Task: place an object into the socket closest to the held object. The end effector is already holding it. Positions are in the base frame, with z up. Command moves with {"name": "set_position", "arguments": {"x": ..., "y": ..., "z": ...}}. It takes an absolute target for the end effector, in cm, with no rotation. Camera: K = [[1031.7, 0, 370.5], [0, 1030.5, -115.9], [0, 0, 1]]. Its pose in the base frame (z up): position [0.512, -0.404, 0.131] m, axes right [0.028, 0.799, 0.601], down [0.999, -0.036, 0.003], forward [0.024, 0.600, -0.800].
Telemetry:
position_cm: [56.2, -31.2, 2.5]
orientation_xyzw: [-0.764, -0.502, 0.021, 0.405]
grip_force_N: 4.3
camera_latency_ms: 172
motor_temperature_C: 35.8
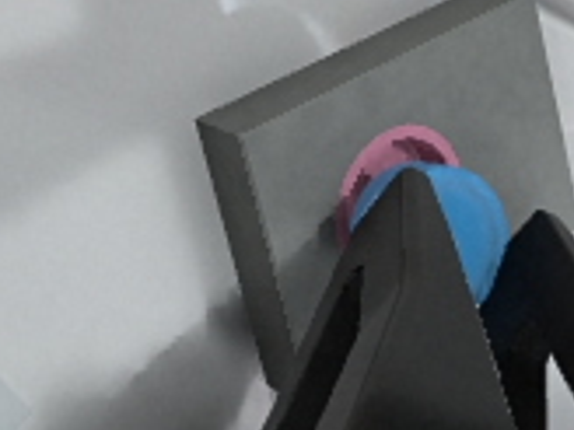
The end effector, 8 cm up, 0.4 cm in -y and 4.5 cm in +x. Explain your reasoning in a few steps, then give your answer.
Now at [56.2, -31.2, 2.5]
Move by [4.5, -0.4, 8.0]
x: 56.2 + 4.5 = 60.7
y: -31.2 - 0.4 = -31.6
z: 2.5 + 8.0 = 10.5
=> {"name": "set_position", "arguments": {"x": 60.7, "y": -31.6, "z": 10.5}}

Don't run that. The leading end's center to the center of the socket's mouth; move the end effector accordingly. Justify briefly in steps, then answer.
Now at [56.2, -31.2, 2.5]
Move by [-0.2, 0.1, -0.3]
x: 56.2 - 0.2 = 56.0
y: -31.2 + 0.1 = -31.1
z: 2.5 - 0.3 = 2.2
=> {"name": "set_position", "arguments": {"x": 56.0, "y": -31.1, "z": 2.2}}
